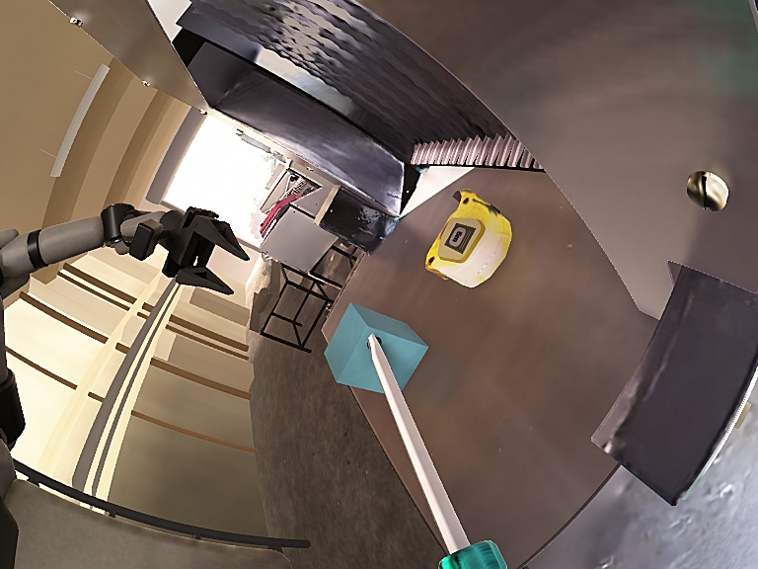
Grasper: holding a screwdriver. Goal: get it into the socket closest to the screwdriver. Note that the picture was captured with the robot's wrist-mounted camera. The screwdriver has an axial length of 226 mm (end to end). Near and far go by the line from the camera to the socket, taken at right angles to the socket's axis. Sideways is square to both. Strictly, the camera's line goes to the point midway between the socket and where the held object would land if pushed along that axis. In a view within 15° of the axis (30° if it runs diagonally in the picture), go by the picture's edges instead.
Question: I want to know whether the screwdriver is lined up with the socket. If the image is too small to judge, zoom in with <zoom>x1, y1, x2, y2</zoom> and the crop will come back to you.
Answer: <zoom>320, 290, 420, 390</zoom>
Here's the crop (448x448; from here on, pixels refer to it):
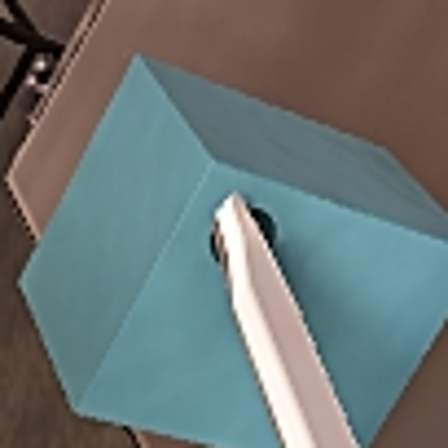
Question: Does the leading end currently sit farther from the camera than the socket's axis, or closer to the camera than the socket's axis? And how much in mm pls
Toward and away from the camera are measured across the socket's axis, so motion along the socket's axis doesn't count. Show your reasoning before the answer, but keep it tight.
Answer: Leading end at (224, 207), socket at (241, 238)
Gap along the axis ≈ 4.8 mm
Pushed straight in, it lands at (212, 191)
Its miss has a component of 55.7 px closer to the camera
Scale that way ≈ 5.84 px/mm
Offset = 55.7 / 5.84 = 9.5 mm
So: closer, 9.5 mm
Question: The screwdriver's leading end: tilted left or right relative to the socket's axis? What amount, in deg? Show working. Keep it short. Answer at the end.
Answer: Leading end at (224, 207)
30 mm back along its center line: (275, 349)
If it were straight, that would be at (308, 328)
The difference has a component of 39.0 px left
At about 8.45 px/mm, that's 39.0 / 8.45 = 4.6 mm
Its tail end leans asin(4.6 / 30) = 9° that way, so its leading end points right
So: right, 9 deg
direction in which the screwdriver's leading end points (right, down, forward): [-0.23, -0.43, 0.88]
